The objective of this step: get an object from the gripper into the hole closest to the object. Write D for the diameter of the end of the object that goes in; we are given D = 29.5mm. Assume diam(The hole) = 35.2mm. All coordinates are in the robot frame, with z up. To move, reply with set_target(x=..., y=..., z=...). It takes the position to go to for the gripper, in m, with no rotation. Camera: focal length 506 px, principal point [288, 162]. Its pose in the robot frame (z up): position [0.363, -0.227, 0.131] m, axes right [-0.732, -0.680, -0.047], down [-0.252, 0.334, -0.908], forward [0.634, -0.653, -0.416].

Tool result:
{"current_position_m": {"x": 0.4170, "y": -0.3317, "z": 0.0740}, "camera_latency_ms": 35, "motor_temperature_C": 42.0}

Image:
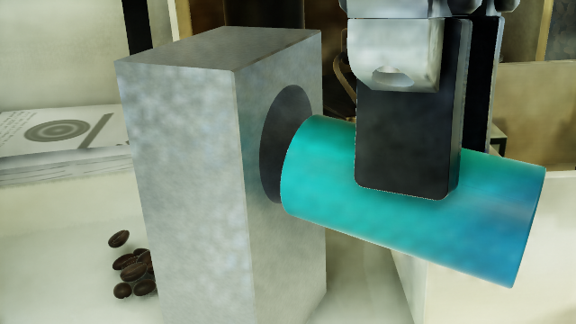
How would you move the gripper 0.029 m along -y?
set_target(x=0.4170, y=-0.3607, z=0.0740)
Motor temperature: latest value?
42.0 C
